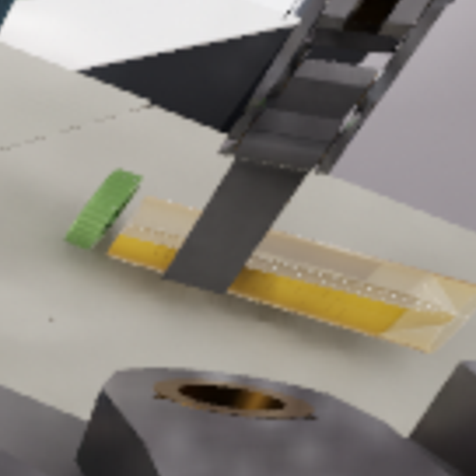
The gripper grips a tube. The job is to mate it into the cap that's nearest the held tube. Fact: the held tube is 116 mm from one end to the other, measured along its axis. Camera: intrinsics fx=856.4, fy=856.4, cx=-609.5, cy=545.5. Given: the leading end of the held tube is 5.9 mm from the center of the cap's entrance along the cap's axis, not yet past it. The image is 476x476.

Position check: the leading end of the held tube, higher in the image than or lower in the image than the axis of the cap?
Lower

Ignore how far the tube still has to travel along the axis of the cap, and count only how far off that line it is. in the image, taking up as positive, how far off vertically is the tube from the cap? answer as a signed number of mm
-2.6 mm

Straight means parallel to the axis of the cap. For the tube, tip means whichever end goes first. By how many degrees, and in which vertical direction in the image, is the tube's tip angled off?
4° down
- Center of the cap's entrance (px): (116, 215)
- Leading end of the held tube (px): (126, 225)
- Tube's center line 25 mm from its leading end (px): (189, 243)
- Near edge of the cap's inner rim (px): (114, 214)
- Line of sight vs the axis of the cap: 86°
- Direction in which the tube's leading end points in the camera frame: [-0.70, -0.51, 0.50]
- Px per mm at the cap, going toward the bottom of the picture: 2.7
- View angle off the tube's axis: 86°
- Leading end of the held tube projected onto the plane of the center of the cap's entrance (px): (112, 220)
